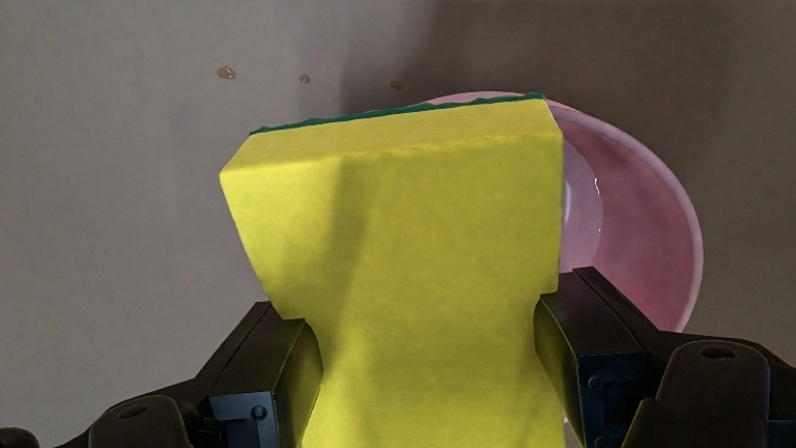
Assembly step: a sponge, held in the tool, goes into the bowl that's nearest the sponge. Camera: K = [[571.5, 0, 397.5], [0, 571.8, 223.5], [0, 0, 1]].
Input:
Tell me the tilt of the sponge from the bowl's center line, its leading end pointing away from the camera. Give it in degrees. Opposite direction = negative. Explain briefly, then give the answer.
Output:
Leading end at x=418, y=285
30 mm back along its center line: x=418, y=357
If it were straight, that would be at x=419, y=365
The difference has a component of 7.7 px nearer to the camera
At about 3.21 px/mm, that's 7.7 / 3.21 = 2.4 mm
Its rear end leans asin(2.4 / 30) = 5° that way, so its leading end points further from the camera
Final answer: 5

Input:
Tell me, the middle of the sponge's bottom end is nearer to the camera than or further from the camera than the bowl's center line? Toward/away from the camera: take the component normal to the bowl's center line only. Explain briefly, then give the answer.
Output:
Leading end at x=418, y=285, bowl at x=483, y=303
Gap along the axis ≈ 19.9 mm
Pushed straight in, it lands at x=418, y=245
Its miss has a component of 62.7 px nearer to the camera
Scale that way ≈ 2.58 px/mm
Offset = 62.7 / 2.58 = 24.3 mm
Final answer: Nearer
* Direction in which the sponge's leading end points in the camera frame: [0.03, -0.45, 0.89]
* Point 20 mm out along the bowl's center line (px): x=490, y=346
